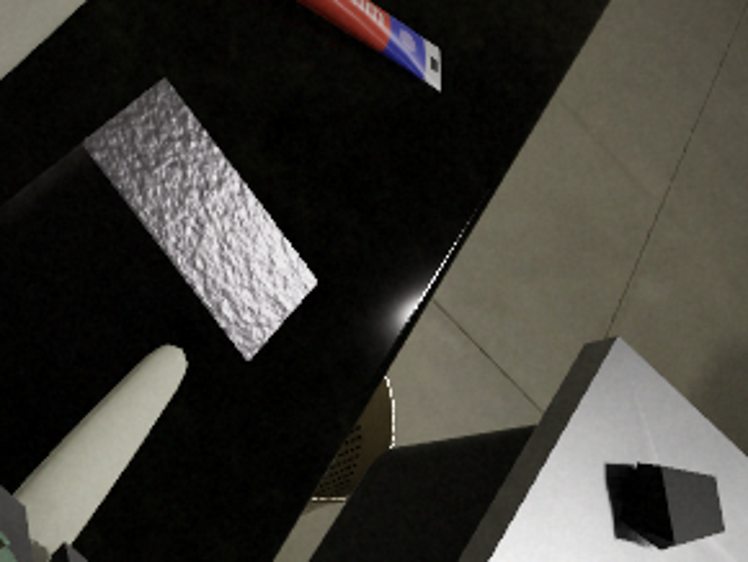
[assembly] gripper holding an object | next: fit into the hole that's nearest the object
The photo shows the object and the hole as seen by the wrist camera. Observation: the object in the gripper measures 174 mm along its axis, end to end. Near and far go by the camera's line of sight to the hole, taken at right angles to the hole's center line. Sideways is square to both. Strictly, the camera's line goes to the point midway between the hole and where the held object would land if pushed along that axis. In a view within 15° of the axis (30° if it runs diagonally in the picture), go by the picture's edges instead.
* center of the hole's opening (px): [186, 334]
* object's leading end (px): [179, 350]
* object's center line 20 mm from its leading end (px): [117, 426]
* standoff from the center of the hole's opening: 8.9 mm
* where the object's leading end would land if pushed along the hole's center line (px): [204, 323]
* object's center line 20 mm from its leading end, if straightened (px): [118, 415]
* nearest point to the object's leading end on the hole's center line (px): [161, 360]
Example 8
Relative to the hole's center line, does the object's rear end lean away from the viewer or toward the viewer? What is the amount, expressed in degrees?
8.0 deg away
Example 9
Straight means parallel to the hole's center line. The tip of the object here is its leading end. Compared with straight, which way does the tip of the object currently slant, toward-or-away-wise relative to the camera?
Toward the camera
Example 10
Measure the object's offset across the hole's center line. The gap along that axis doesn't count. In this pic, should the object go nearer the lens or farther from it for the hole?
Farther
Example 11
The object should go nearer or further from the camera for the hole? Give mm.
Further, 5.6 mm.
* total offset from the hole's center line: 5.7 mm
